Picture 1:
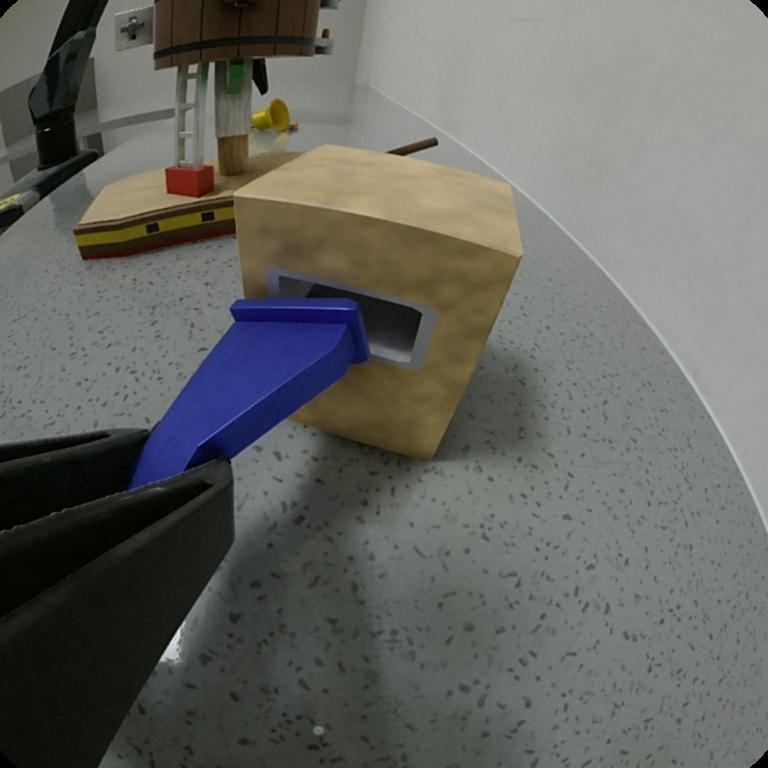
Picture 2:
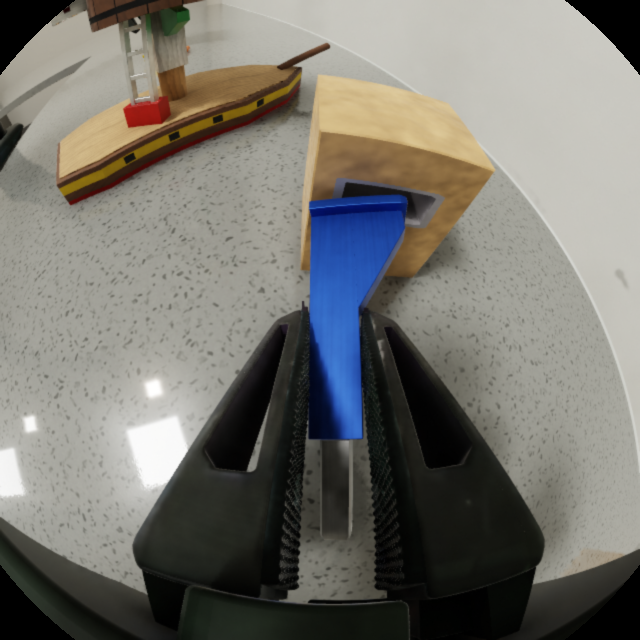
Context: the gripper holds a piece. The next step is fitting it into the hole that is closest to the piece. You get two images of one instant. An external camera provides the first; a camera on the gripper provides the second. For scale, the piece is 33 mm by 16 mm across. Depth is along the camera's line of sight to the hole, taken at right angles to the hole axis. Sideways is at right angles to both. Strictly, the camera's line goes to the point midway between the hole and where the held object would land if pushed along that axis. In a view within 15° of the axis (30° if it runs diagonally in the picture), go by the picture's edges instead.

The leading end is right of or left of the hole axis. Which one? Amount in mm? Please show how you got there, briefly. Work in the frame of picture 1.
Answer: Leading end at [301, 324], hole at [345, 320]
Gap along the axis ≈ 2.3 mm
Pushed straight in, it lands at [305, 319]
Its miss has a component of 34.4 px left
Scale that way ≈ 4.18 px/mm
Offset = 34.4 / 4.18 = 8.2 mm
=> 8.2 mm left
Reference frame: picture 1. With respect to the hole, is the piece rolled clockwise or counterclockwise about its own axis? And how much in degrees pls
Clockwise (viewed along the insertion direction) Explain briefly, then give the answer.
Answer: Across its leading end, its midline runs from [247, 323] to [366, 327]
Matched to the hole, that would run from [243, 309] to [367, 343]
So it's rolled about 16° counterclockwise
=> 16° counterclockwise
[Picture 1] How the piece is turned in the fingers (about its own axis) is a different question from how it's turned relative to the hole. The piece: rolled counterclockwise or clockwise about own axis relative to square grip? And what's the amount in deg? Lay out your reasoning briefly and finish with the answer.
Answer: Across its leading end, its midline runs from [247, 323] to [366, 327]
Square in the fingers, that would run from [245, 318] to [367, 334]
So it's rolled about 7° counterclockwise
=> 7° counterclockwise
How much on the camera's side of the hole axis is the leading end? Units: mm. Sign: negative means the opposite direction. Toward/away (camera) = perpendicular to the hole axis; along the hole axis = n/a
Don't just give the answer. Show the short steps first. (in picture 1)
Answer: Picture 1: leading end at [301, 324], hole at [345, 320]
Picture 2: leading end at [358, 211], hole at [386, 205]
Let g be the gap along the axis, d the offset away from picture 1's camera, and s the offset to the right in picture 1
s ≈ -8.2 mm
In picture 1 it looks 5.9 mm out along the axis: 0.67 g + 0.74 d + 0.05 s = 5.9
In picture 2 it looks -10.2 mm across the axis (right is positive): -0.76 d + 0.66 s = -10.2
Solving: g = 2.5 mm, d = 6.3 mm
=> -6.3
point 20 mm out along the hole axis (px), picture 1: [312, 381]
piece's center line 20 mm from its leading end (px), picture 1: [262, 385]
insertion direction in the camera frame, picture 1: [0.25, -0.71, 0.66]
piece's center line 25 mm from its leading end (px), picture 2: [364, 271]
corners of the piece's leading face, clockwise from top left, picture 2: [308, 200], [406, 193], [402, 223], [316, 229]
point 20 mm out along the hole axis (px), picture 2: [395, 249]
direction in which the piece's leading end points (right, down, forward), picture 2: [0.00, -0.94, 0.35]
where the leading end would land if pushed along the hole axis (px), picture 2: [358, 207]
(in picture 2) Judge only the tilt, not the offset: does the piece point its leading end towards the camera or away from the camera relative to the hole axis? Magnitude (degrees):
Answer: 1° towards
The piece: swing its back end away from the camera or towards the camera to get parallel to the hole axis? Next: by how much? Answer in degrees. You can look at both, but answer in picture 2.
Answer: 1° towards
